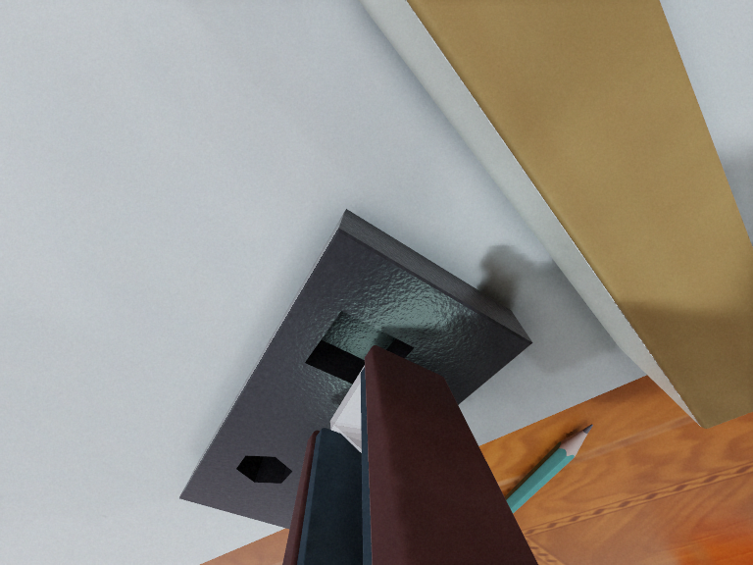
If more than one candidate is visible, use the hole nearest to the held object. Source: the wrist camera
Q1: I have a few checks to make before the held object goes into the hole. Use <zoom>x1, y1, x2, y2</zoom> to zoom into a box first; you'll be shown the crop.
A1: <zoom>280, 260, 510, 490</zoom>
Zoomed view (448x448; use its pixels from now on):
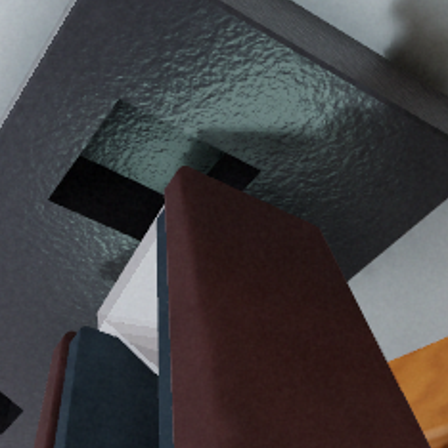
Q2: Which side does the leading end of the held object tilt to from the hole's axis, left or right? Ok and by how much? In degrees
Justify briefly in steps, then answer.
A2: Leading end at (200, 273)
10 mm back along its center line: (219, 338)
If it were straight, that would be at (200, 341)
The difference has a component of 19.1 px right
At about 8.0 px/mm, that's 19.1 / 8.0 = 2.4 mm
Its rear end leans asin(2.4 / 10) = 14° that way, so its leading end points left
Answer: 14° left
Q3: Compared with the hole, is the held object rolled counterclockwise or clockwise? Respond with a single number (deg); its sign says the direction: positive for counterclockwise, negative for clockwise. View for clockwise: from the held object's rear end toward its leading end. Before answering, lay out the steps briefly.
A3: Across its leading end, its midline runs from (130, 259) to (263, 286)
Matched to the hole, that would run from (132, 256) to (260, 289)
So it's rolled about 4° counterclockwise
Answer: 4
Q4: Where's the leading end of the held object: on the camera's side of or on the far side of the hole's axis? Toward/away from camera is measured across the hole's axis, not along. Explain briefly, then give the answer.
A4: Leading end at (200, 273), hole at (152, 185)
Gap along the axis ≈ 7.1 mm
Pushed straight in, it lands at (200, 234)
Its miss has a component of 46.1 px away from the camera
Scale that way ≈ 4.87 px/mm
Offset = 46.1 / 4.87 = 9.5 mm
Answer: far side
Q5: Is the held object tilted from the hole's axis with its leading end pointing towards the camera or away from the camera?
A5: away
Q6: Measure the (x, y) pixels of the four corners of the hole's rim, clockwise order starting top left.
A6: (119, 98), (261, 170), (179, 258), (47, 200)
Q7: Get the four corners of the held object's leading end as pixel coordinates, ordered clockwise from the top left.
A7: (166, 201), (300, 235), (228, 333), (97, 313)
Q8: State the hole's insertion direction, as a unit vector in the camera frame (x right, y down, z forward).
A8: [0.02, -0.50, 0.87]
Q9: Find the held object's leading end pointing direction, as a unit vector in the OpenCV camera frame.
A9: [-0.22, -0.45, 0.86]
